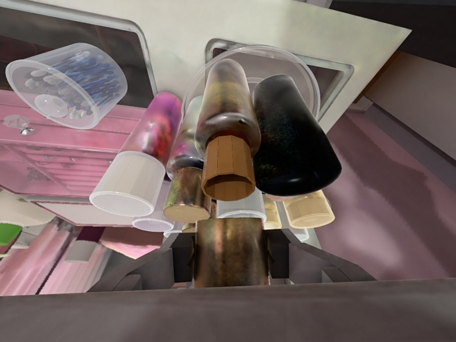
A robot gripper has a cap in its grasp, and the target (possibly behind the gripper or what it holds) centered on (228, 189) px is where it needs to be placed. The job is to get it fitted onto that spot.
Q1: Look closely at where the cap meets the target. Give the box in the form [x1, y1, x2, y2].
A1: [170, 150, 330, 310]
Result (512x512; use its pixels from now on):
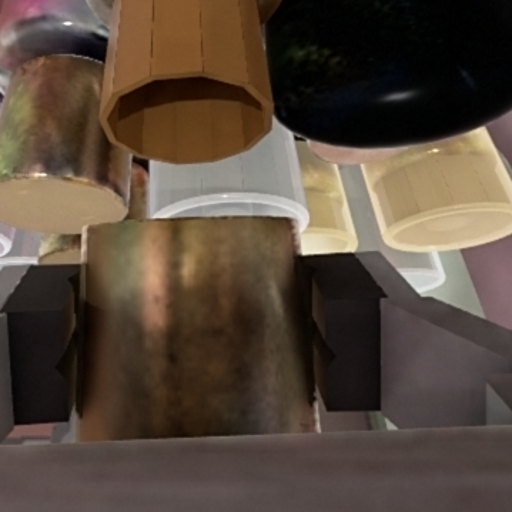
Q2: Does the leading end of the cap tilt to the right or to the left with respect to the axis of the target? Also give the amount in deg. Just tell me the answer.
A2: 0°
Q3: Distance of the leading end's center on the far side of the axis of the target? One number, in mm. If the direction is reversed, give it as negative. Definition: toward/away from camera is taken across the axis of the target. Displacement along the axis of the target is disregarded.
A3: 9
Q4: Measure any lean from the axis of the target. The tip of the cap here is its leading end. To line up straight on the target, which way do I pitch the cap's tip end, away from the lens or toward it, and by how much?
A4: Away from the lens, 17°
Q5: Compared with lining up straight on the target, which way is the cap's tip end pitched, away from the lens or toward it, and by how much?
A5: Toward the lens, 17°
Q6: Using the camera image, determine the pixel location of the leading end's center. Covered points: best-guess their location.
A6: [190, 223]
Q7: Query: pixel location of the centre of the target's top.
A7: [187, 125]
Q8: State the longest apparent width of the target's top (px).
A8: 174 px
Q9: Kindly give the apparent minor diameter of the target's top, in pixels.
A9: 93 px
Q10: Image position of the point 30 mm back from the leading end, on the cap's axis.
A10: [197, 416]
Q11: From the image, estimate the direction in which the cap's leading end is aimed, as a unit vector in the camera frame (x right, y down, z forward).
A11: [-0.03, -0.93, 0.38]
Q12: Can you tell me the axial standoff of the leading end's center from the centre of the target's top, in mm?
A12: 16 mm
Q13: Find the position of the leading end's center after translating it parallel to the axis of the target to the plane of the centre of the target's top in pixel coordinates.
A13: [188, 147]
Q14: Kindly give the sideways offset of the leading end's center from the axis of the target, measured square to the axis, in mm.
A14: 9 mm
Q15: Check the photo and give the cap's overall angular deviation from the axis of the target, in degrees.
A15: 17°
